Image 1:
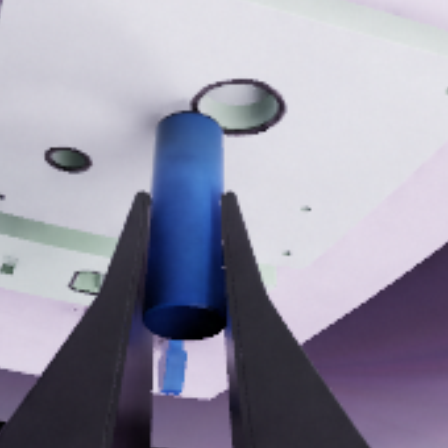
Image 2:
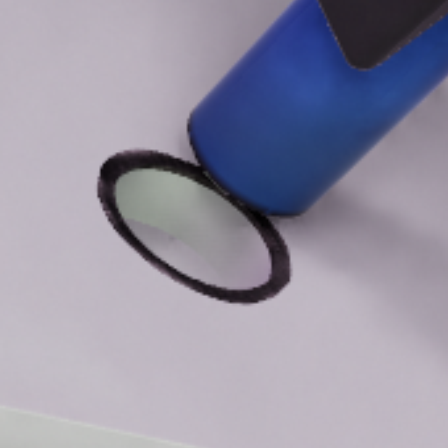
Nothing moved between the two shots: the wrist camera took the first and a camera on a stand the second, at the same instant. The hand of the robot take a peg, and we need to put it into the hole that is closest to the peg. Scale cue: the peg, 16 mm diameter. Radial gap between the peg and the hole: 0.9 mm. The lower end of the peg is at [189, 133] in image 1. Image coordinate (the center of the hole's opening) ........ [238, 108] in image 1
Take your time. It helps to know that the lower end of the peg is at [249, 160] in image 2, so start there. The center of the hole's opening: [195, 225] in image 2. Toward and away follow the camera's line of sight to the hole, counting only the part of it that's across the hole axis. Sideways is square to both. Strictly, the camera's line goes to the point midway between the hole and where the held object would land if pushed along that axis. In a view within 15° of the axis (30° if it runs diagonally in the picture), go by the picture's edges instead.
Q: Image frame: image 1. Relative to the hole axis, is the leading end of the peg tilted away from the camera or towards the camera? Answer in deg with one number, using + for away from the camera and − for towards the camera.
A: +8
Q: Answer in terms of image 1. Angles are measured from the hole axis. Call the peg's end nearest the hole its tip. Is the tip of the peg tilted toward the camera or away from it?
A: away
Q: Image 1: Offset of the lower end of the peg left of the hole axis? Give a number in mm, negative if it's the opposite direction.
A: +11
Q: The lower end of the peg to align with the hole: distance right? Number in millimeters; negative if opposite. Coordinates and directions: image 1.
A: +11
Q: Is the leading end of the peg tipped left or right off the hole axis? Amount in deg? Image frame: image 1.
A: 1° left
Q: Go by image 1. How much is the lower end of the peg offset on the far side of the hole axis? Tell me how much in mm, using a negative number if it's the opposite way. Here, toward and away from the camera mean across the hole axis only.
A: +7
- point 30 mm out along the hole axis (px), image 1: [239, 225]
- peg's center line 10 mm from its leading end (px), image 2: [309, 98]
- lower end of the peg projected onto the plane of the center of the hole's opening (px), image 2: [237, 176]
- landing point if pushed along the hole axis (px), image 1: [189, 124]
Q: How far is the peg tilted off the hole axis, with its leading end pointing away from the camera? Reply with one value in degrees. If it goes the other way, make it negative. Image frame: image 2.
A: +5
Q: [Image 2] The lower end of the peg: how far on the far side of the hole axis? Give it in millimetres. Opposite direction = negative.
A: +13
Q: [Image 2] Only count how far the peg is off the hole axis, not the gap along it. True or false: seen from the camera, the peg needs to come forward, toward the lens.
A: True
